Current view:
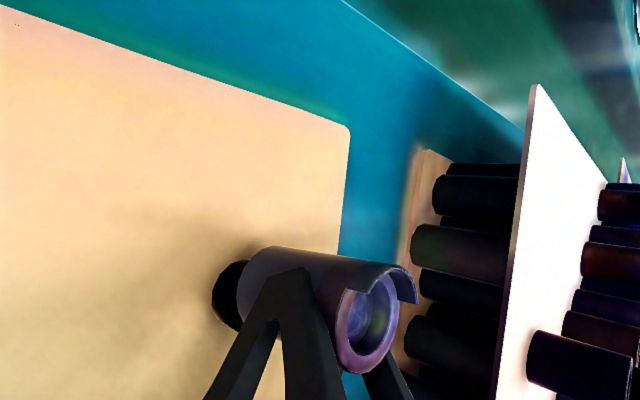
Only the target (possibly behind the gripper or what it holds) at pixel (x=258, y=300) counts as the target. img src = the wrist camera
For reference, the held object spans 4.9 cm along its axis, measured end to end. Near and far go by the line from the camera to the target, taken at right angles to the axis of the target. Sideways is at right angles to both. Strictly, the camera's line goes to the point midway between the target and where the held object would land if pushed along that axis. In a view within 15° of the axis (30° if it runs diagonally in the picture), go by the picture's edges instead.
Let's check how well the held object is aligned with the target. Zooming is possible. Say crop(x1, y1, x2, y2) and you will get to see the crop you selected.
crop(200, 140, 460, 400)
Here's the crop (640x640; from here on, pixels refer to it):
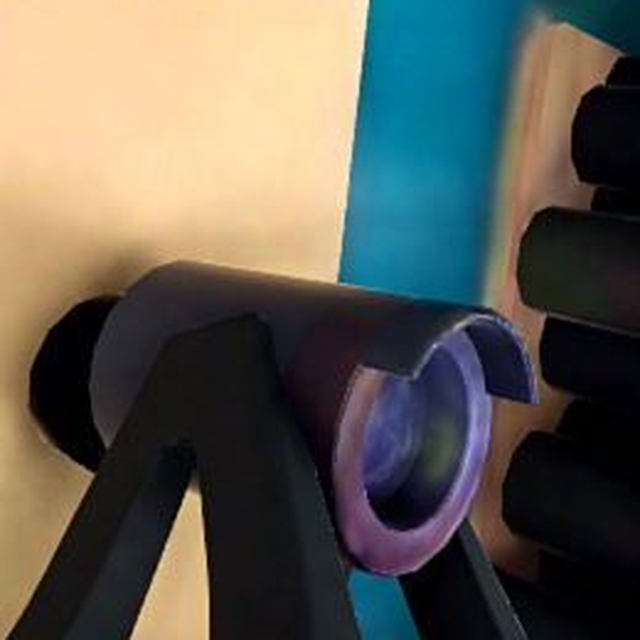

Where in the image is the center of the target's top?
(144, 394)

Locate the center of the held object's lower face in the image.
(176, 364)

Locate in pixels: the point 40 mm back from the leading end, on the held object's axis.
(400, 430)

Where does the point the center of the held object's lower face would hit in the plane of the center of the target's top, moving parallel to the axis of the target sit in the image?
(169, 361)

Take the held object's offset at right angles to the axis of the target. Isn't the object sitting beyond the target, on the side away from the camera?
Yes

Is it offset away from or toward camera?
Away

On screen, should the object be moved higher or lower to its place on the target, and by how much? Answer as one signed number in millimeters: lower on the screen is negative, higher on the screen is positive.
-5.5 mm

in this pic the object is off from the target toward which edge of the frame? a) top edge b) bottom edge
a

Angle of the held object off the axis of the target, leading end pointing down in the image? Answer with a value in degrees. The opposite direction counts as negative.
4

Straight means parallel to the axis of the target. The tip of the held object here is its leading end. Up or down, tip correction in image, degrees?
Up 4°
